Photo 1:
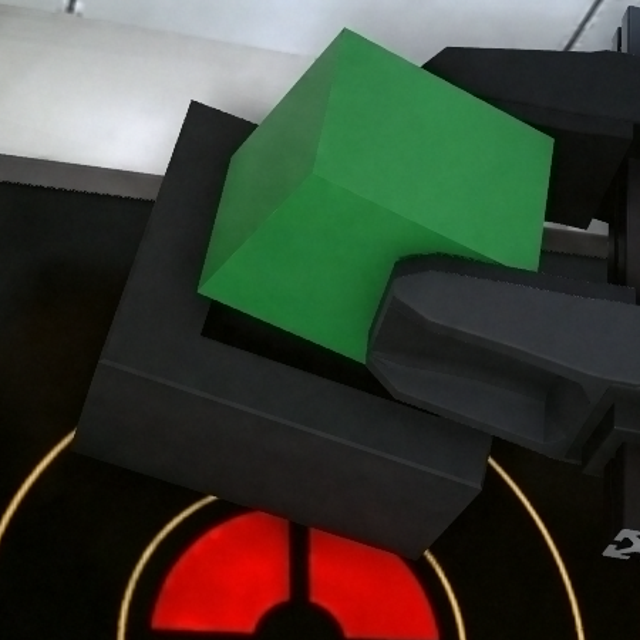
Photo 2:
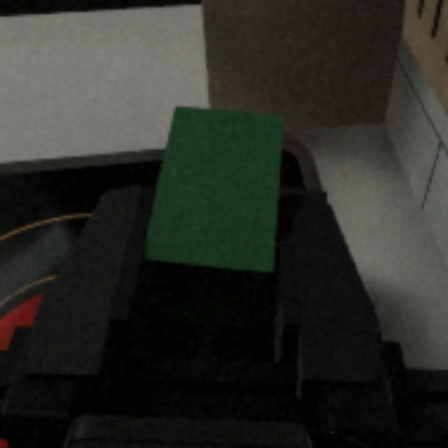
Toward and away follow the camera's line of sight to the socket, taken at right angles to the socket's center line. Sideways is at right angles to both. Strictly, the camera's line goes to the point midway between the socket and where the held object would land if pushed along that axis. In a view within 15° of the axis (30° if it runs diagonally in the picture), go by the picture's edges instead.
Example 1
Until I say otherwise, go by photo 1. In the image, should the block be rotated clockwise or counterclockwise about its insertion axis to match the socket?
clockwise

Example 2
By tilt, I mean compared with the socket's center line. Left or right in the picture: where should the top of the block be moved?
Left

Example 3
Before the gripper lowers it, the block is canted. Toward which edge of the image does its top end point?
Right

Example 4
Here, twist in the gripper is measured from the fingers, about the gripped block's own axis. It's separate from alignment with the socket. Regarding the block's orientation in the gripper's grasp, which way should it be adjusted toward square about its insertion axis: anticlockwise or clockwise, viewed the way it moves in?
Anticlockwise

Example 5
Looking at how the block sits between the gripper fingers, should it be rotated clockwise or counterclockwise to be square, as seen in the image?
Counterclockwise

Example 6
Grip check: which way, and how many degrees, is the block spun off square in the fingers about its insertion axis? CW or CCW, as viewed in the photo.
CW 4°

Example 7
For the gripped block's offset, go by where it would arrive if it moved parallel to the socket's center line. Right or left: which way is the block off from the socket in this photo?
It's off to the left.
